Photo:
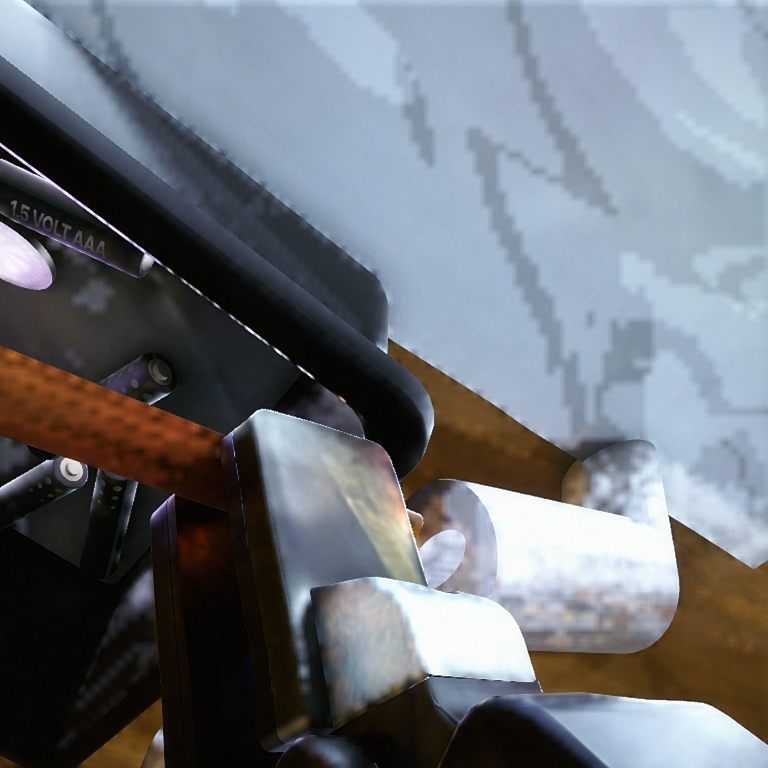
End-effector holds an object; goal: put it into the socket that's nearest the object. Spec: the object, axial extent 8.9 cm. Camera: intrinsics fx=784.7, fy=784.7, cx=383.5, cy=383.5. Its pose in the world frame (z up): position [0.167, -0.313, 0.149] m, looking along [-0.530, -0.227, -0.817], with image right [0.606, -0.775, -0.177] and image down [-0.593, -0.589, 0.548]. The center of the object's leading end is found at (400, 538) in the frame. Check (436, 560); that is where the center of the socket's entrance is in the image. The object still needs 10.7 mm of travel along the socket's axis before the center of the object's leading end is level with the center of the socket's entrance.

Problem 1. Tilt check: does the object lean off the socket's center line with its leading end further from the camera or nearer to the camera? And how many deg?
Nearer, 2°
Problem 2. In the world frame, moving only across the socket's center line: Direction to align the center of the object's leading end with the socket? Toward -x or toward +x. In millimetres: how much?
-x, 3.8 mm
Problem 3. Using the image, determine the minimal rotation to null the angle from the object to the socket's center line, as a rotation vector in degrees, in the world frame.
[9, -2, 3]
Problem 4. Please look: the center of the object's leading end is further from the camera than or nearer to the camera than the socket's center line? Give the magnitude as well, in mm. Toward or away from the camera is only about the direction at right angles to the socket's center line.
Nearer, 2.9 mm
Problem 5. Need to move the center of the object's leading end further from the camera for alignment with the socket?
Yes
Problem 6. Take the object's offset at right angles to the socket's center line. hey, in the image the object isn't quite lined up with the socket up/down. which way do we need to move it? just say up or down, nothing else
down
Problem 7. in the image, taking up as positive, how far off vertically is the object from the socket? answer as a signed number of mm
+2.5 mm
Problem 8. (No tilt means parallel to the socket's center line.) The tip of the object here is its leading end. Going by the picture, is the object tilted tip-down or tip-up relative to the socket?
tip-down
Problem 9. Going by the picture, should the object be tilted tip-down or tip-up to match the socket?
tip-up
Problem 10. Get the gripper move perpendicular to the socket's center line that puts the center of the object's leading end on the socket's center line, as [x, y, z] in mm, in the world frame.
[-3.8, -0.2, 0.4]
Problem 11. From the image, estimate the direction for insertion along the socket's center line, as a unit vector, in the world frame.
[0.00, -0.86, -0.51]
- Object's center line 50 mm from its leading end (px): (75, 419)
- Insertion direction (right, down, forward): [0.76, 0.23, 0.61]
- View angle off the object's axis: 52°
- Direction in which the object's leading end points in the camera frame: [0.75, 0.38, 0.54]
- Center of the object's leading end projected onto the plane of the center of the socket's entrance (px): (450, 546)
